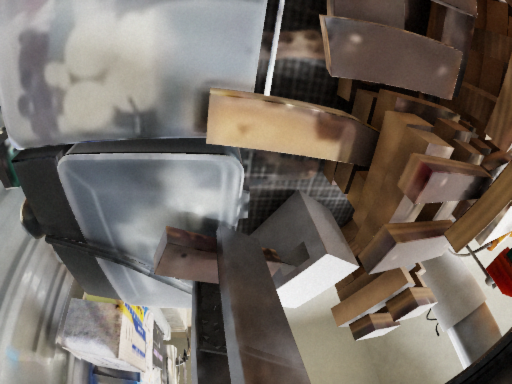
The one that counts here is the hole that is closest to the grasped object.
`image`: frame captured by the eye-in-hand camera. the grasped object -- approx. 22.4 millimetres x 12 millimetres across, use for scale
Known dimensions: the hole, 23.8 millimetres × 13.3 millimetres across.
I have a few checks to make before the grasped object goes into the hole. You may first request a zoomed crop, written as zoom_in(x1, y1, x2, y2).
zoom_in(140, 114, 410, 384)
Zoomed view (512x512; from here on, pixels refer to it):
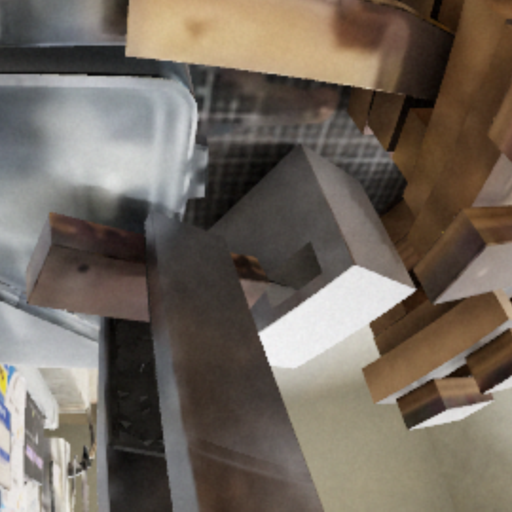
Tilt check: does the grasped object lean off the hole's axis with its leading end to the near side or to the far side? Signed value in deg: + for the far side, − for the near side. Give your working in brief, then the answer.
Leading end at x=244, y=293
50 mm back along its center line: x=98, y=271
If it were straight, that would be at x=104, y=246
The difference has a component of 1.5 px to the near side
At about 1.38 px/mm, that's 1.5 / 1.38 = 1.1 mm
Its tail end leans asin(1.1 / 50) = 1° that way, so its leading end points to the far side
=> 1
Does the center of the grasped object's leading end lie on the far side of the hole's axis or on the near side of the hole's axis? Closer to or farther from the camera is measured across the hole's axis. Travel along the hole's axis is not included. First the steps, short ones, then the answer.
Leading end at x=244, y=293, hole at x=290, y=275
Gap along the axis ≈ 13.7 mm
Pushed straight in, it lands at x=274, y=302
Its miss has a component of 7.6 px to the far side
Scale that way ≈ 2.05 px/mm
Offset = 7.6 / 2.05 = 3.7 mm
=> far side
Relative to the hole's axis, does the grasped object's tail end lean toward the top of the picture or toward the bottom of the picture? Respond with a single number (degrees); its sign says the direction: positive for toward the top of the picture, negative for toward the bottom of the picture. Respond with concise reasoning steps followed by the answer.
Leading end at x=244, y=293
50 mm back along its center line: x=98, y=271
If it were straight, that would be at x=104, y=246
The difference has a component of 25.0 px toward the bottom of the picture
At about 3.74 px/mm, that's 25.0 / 3.74 = 6.7 mm
Its tail end leans asin(6.7 / 50) = 8° that way, so its leading end points toward the top of the picture
=> -8
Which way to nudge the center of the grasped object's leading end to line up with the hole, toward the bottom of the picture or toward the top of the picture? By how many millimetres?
10.3 mm up
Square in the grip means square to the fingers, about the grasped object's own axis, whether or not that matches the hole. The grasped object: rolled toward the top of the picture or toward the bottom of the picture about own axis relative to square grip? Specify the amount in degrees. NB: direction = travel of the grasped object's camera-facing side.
2° up
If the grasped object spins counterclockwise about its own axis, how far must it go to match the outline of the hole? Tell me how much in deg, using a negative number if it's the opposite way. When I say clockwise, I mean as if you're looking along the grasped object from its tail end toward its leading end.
-11
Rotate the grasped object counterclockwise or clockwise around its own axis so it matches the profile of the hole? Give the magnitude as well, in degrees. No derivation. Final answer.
11° clockwise
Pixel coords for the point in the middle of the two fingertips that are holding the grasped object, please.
x=160, y=269
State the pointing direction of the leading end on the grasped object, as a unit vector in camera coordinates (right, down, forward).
[0.79, 0.29, 0.54]
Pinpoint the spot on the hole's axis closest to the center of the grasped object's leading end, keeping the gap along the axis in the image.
x=262, y=265
